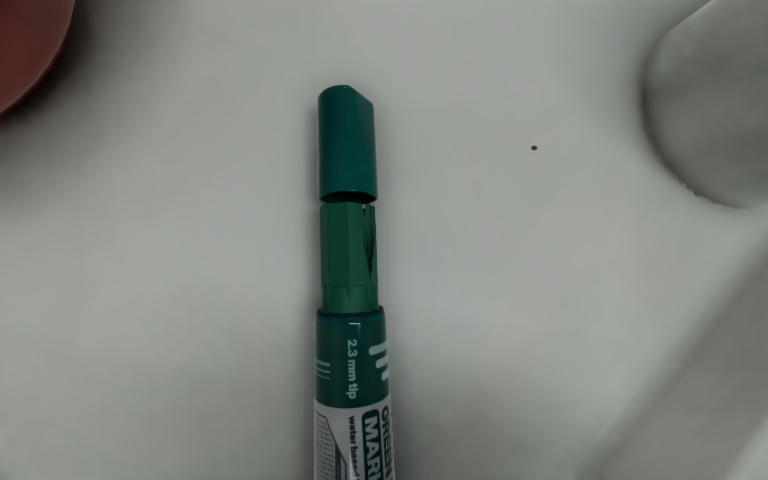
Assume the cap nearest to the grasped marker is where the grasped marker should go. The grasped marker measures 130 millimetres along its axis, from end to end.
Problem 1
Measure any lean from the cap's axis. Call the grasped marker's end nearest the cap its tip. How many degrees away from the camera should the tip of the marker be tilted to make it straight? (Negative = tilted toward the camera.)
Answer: 3°

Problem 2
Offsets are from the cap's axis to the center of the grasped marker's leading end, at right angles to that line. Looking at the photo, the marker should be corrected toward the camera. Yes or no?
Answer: No
